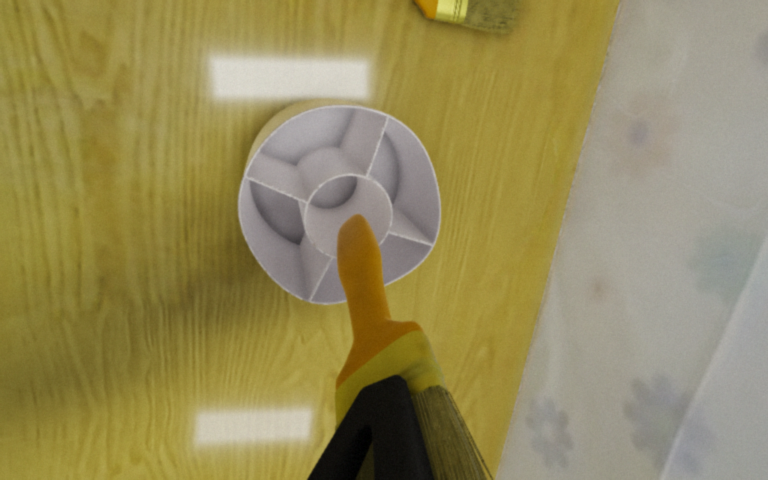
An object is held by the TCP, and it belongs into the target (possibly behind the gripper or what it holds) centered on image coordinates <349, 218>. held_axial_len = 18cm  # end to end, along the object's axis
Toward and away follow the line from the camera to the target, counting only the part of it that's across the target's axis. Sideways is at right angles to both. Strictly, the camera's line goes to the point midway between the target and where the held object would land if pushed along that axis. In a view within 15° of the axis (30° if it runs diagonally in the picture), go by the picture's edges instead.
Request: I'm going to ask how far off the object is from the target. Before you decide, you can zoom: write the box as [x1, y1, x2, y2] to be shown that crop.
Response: [220, 90, 400, 270]
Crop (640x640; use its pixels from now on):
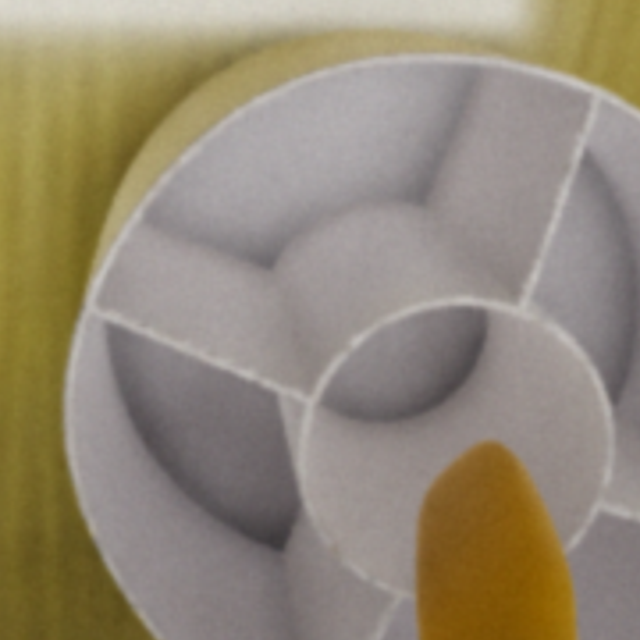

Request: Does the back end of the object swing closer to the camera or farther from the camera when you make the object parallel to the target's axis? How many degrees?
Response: closer, 3.3 deg

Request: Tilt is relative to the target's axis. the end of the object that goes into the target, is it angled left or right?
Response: right

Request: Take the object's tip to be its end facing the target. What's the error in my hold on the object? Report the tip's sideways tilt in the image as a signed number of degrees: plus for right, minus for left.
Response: 7.3°

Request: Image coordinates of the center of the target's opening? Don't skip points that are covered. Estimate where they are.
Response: (459, 455)

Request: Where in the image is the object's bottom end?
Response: (466, 468)

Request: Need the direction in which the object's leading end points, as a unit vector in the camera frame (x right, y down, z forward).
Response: [-0.15, -0.44, 0.89]

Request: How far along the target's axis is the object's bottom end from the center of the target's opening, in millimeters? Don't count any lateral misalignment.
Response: 8 mm

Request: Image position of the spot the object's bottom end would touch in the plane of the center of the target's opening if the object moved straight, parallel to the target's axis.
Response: (458, 454)

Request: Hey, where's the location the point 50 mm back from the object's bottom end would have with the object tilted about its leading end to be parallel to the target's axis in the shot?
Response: (532, 585)
